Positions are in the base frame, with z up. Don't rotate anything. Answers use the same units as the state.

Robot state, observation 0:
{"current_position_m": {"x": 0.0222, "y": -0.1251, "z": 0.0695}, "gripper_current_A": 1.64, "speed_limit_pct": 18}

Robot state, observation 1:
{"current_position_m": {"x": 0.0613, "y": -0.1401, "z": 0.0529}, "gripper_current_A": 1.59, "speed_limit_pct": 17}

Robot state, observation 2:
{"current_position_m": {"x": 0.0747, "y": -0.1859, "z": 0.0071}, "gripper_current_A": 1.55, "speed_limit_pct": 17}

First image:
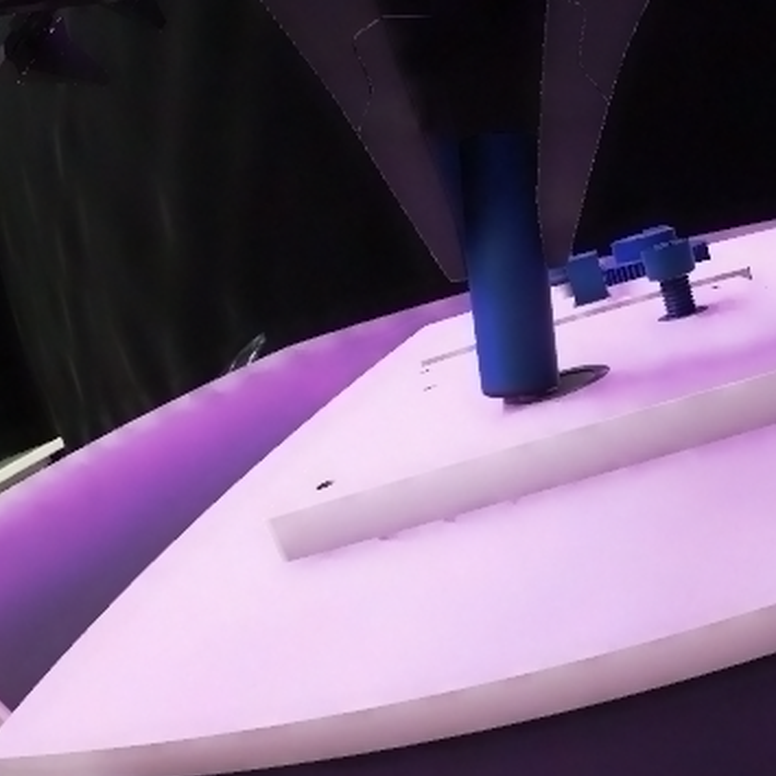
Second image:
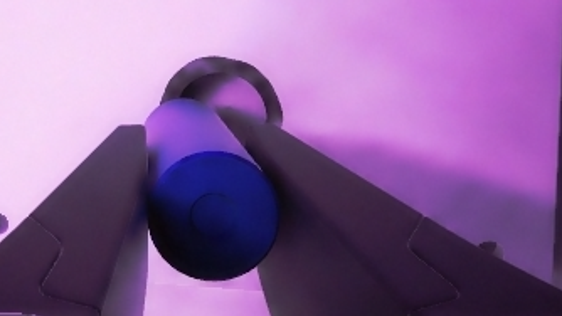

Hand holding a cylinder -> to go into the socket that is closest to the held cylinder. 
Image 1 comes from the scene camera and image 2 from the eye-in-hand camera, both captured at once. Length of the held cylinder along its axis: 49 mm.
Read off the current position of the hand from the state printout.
{"x": 0.0747, "y": -0.1859, "z": 0.0071}

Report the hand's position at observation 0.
{"x": 0.0222, "y": -0.1251, "z": 0.0695}
